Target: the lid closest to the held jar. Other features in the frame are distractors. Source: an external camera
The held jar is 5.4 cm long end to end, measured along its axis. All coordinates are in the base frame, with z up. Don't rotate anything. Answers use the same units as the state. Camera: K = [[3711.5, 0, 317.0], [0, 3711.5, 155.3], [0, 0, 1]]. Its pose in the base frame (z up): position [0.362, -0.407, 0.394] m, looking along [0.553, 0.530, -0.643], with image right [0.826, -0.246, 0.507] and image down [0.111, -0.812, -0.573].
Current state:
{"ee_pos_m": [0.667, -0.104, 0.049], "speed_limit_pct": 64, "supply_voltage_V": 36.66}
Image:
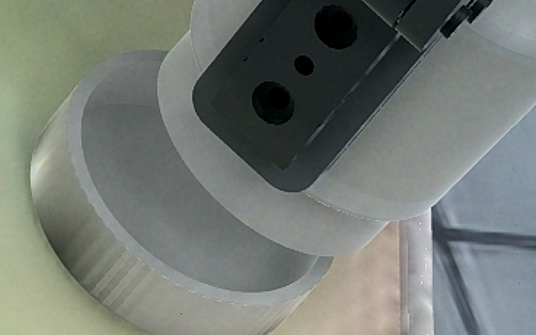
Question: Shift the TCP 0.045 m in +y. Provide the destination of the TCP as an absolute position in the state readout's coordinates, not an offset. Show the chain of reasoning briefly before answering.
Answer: Now at [0.667, -0.104, 0.049]
Move by [0.000, 0.045, 0.000]
x: 0.667 + 0.000 = 0.667
y: -0.104 + 0.045 = -0.059
z: 0.049 + 0.000 = 0.049
=> [0.667, -0.059, 0.049]
